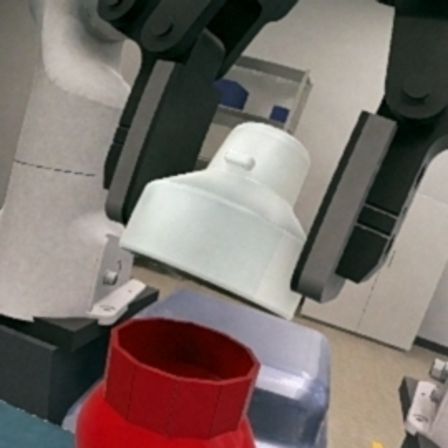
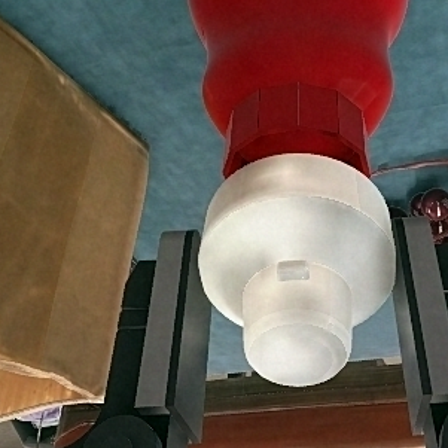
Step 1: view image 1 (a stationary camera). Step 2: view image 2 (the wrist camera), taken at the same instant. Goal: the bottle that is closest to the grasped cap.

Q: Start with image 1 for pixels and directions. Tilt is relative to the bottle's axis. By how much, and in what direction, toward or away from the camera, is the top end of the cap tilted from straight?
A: 16° away from the camera
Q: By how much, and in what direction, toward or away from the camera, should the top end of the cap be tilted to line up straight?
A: 16° toward the camera
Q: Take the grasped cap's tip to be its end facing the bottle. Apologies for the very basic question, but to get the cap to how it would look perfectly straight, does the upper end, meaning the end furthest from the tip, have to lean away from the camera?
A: No
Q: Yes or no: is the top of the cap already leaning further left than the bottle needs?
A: no
